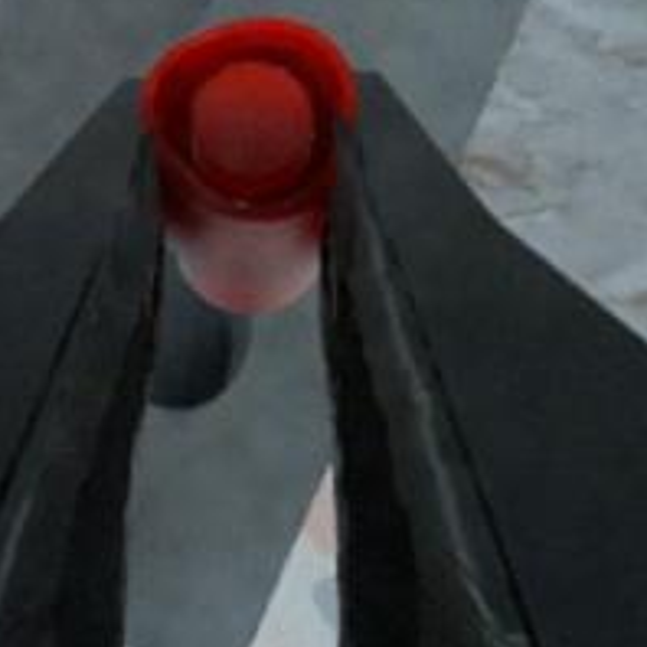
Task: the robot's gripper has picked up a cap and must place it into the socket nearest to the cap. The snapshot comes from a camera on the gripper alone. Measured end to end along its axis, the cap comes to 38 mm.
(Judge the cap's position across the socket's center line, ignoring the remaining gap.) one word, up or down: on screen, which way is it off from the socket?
up

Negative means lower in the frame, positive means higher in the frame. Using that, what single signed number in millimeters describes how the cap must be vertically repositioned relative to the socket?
-2 mm

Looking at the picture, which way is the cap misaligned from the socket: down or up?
Up

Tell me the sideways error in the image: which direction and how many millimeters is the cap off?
Right, 3 mm

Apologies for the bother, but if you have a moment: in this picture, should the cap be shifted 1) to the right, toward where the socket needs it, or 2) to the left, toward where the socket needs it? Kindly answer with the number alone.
2

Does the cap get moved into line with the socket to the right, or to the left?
left

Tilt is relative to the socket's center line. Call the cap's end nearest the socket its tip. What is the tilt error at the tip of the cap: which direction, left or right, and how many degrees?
Right, 10°

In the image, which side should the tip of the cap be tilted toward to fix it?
Left

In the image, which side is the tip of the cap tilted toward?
Right
